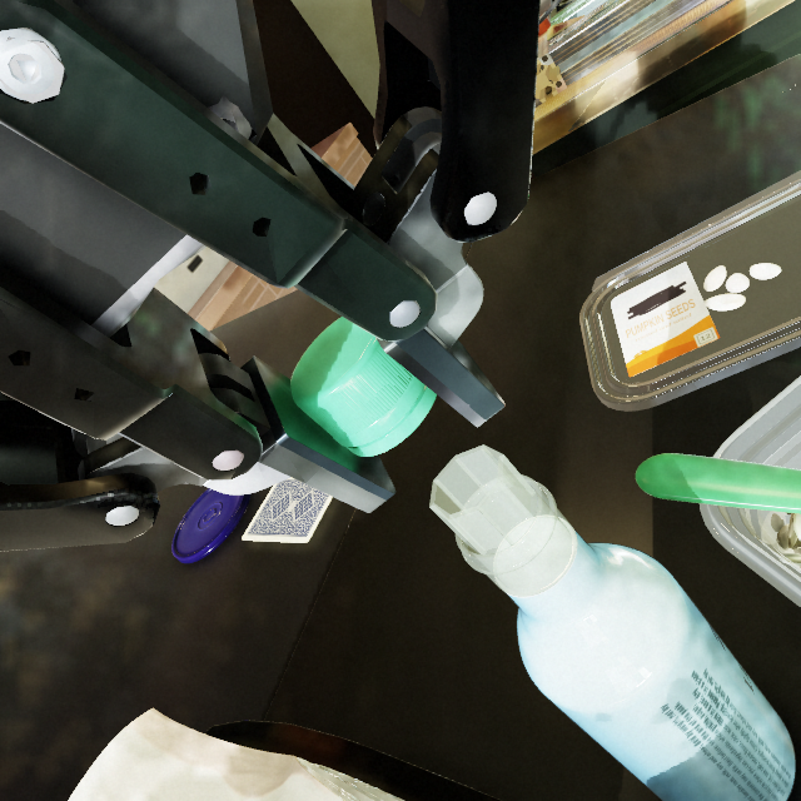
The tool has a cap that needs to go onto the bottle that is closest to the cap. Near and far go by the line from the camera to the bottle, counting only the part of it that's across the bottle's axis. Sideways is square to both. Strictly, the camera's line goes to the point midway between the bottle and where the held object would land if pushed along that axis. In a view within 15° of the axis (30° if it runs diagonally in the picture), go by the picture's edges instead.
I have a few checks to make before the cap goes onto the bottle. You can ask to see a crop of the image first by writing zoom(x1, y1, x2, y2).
zoom(280, 320, 550, 590)
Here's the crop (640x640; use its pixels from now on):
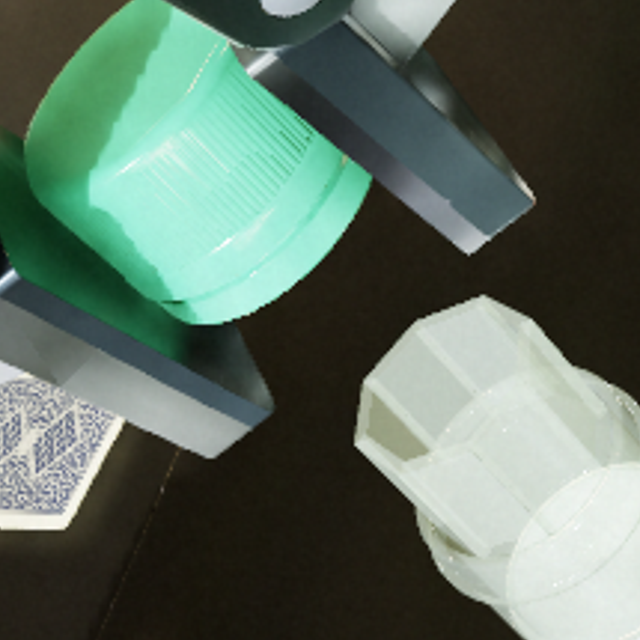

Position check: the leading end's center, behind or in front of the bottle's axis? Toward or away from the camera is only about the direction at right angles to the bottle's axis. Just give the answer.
behind

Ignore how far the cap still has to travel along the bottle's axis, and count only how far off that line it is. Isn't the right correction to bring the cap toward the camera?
Yes

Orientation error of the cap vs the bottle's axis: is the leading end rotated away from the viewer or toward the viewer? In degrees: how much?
away, 1°
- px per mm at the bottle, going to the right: 10.5
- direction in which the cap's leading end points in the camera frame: [0.63, 0.60, 0.50]
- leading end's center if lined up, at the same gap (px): [278, 206]
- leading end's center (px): [266, 207]
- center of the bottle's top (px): [441, 382]
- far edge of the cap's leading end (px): [221, 158]
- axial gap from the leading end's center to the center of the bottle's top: 26.2 mm
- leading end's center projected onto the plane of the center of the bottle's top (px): [428, 381]

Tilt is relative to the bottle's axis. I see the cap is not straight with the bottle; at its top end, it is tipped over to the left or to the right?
It is tipped to the left.

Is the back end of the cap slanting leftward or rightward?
It slants leftward.

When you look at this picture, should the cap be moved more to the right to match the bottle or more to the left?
right

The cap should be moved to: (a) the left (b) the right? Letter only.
b
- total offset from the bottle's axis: 1.7 mm
